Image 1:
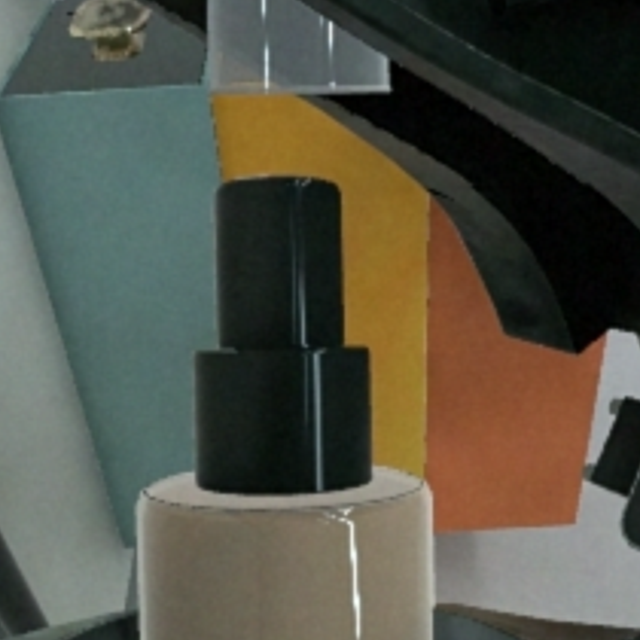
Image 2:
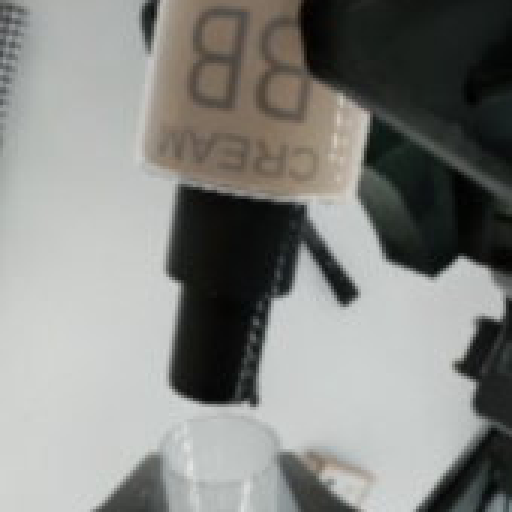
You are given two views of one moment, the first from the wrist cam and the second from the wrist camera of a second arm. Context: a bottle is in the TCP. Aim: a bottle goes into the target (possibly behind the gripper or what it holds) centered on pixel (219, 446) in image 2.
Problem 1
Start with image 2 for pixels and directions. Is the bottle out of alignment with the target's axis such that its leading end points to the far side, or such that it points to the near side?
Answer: near side
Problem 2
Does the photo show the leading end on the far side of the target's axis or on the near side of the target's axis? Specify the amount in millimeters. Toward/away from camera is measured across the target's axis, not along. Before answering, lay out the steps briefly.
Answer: Image 2: leading end at [210, 389], target at [219, 446]
Image 1: leading end at [276, 183], target at [299, 92]
Let g be the gap along the axis, d the offset away from image 2's camera, and s the offset to the right in image 2
s ≈ -1.2 mm
In image 2 it looks 10.5 mm out along the axis: 0.81 g + 0.59 d = 10.5
In image 1 it looks -3.0 mm across the axis (right is positive): -0.81 d + 0.59 s = -3.0
Solving: g = 10.9 mm, d = 2.8 mm
Answer: far side, 2.8 mm
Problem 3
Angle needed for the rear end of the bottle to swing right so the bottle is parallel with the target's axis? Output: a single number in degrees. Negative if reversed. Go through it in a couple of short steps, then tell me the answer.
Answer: Leading end at [210, 389]
50 mm back along its center line: [256, 109]
If it were straight, that would be at [197, 109]
The difference has a component of 60.5 px right
At about 6.26 px/mm, that's 60.5 / 6.26 = 9.7 mm
Its rear end leans asin(9.7 / 50) = 11° that way, so its leading end points left
Answer: -11
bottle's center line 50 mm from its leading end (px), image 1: [287, 578]
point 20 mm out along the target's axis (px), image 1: [302, 254]
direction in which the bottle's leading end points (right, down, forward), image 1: [-0.02, -1.00, -0.04]
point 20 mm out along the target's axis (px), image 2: [215, 352]
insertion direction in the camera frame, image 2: [0.02, 0.91, 0.41]
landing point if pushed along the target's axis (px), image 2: [212, 438]
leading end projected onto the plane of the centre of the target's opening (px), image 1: [274, 92]
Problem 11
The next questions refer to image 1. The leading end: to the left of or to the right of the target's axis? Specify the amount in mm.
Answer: left, 3.1 mm
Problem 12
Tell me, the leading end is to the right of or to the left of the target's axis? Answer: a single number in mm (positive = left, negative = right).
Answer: +3.1
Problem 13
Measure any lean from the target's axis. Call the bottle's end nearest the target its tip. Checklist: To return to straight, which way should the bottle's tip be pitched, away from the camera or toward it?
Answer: The tip should be pitched 14° toward the camera.
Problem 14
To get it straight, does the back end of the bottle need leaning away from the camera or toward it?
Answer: Away from the camera
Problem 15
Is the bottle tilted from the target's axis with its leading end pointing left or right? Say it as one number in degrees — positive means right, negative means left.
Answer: 0
